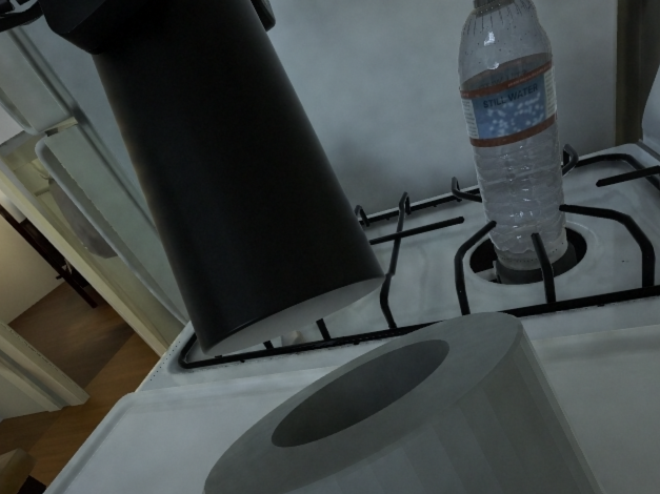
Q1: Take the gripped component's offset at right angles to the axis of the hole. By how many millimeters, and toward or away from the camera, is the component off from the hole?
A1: 1.5 mm away from the camera.
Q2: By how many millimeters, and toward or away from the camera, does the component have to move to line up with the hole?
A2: 1.5 mm toward the camera.
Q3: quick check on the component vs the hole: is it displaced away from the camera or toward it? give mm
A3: away from the camera, 1.5 mm
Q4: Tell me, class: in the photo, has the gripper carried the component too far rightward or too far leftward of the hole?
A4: It has carried it too far leftward.
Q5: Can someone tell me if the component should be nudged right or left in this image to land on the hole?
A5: It should be nudged right.
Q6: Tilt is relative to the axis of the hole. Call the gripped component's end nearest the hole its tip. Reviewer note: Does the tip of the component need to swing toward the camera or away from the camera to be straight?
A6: The tip needs to swing 8° away from the camera.
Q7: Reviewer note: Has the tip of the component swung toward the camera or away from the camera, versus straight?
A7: The tip has swung 8° toward the camera.
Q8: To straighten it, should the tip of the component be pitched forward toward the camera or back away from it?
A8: The tip should be pitched back away from the camera.
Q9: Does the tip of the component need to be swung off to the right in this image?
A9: Yes.
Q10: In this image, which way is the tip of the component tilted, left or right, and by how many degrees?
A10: Left, 4 degrees
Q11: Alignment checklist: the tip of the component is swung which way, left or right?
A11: left
